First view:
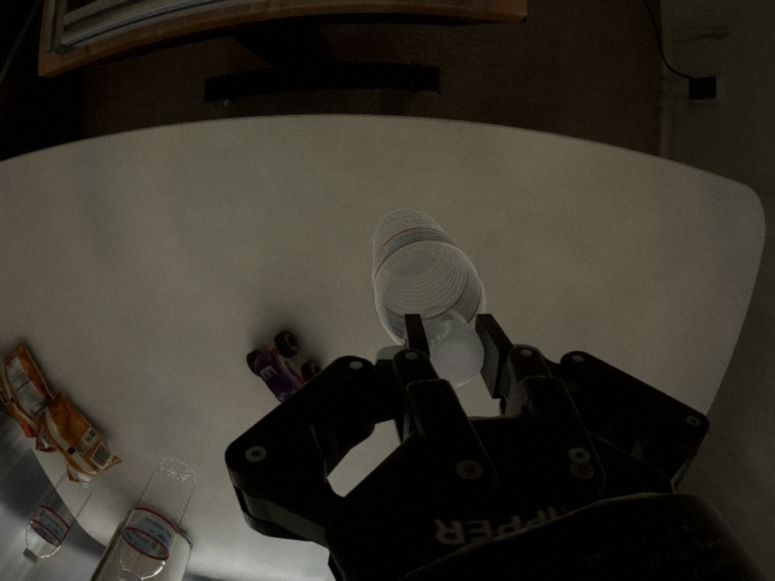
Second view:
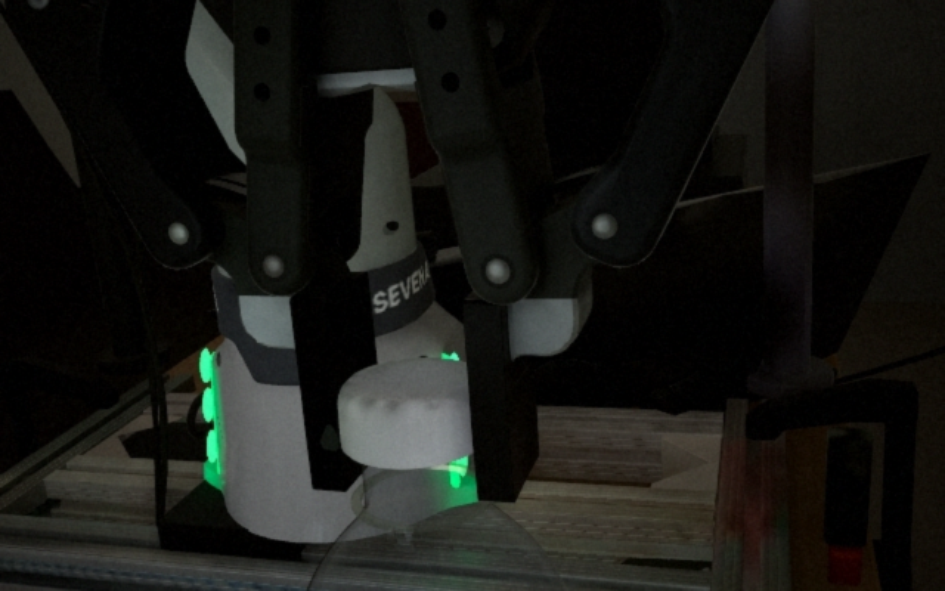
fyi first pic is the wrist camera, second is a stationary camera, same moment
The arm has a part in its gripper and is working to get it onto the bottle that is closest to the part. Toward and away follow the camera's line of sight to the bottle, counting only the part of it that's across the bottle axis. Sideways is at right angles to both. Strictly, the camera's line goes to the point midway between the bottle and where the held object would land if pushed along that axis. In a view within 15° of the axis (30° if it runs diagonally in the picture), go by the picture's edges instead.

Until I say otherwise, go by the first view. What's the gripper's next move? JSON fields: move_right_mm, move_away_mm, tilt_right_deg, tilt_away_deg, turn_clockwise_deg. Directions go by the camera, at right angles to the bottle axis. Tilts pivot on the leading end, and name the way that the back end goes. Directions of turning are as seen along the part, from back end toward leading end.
{"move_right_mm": 0.3, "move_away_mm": -1.9, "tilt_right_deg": 0, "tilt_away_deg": 1, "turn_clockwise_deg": 0}
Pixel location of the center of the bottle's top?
x=446, y=342
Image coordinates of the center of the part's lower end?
x=448, y=348
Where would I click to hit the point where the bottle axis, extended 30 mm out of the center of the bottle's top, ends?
x=460, y=380
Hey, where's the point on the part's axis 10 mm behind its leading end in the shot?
x=452, y=360
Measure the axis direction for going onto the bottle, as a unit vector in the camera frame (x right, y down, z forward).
[-0.03, -0.34, 0.94]
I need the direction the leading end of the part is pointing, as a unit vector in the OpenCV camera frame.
[-0.02, -0.34, 0.94]
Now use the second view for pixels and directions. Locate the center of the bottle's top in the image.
x=418, y=444
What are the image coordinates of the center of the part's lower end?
x=416, y=437
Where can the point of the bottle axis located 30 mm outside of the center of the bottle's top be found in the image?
x=405, y=293
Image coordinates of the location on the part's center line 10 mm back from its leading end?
x=412, y=387
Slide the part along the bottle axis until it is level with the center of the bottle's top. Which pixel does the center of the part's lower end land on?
x=417, y=448
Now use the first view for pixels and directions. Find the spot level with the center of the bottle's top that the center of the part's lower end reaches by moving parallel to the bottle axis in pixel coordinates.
x=447, y=346
